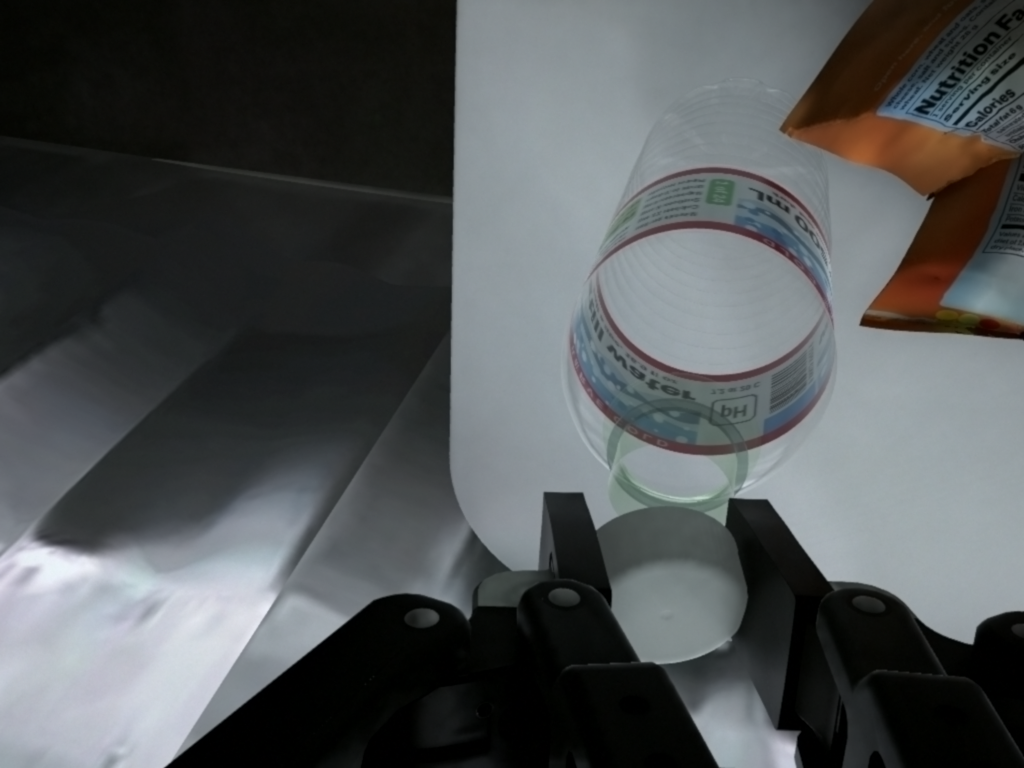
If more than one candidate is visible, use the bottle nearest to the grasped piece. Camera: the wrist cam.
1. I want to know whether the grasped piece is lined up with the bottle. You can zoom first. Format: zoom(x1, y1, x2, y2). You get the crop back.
zoom(530, 340, 900, 710)
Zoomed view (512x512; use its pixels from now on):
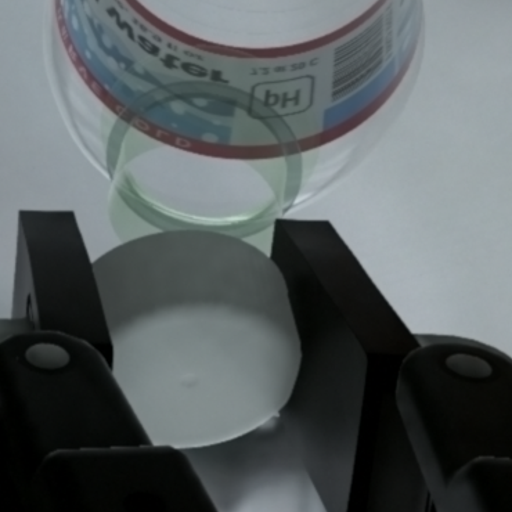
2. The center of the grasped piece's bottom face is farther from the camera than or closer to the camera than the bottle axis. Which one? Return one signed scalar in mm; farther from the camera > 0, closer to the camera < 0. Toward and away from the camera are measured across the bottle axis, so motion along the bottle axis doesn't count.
-2
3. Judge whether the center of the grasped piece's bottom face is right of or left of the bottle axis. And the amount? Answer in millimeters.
0 mm
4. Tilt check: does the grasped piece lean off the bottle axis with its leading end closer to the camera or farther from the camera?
Closer
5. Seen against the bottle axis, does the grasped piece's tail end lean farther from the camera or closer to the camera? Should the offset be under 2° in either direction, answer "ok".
Farther
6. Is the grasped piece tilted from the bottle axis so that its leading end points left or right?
Left
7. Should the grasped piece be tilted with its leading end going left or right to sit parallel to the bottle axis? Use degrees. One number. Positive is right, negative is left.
16
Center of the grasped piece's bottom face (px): (175, 309)
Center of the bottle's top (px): (201, 167)
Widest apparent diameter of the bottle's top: 199 px
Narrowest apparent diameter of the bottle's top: 152 px
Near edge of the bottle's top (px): (217, 87)
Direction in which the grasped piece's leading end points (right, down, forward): [-0.02, -0.60, 0.80]
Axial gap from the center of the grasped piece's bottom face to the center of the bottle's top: 33 mm
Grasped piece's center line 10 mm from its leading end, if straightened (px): (164, 367)
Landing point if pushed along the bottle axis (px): (206, 154)
